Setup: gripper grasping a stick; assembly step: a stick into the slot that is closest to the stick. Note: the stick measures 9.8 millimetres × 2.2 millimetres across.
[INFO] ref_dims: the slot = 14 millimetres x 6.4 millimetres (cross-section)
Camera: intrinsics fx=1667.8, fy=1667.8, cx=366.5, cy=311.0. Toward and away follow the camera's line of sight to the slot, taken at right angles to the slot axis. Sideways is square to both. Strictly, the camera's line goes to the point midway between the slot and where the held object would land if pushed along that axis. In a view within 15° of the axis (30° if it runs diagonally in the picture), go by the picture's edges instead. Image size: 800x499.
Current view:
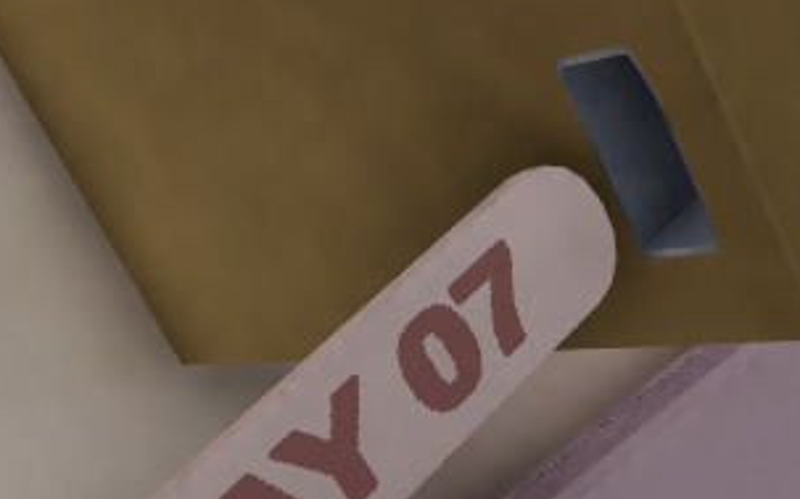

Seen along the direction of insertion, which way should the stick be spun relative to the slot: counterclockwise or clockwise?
It should be spun clockwise.
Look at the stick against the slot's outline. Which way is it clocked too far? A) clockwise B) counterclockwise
B
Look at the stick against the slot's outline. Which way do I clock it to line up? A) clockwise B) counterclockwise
A
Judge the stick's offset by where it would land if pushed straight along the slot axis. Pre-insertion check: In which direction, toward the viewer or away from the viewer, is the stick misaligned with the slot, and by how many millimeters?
Away from the viewer, 3.6 mm
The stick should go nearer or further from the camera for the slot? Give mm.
Nearer, 3.6 mm.
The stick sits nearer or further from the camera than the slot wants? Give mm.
Further, 3.6 mm.
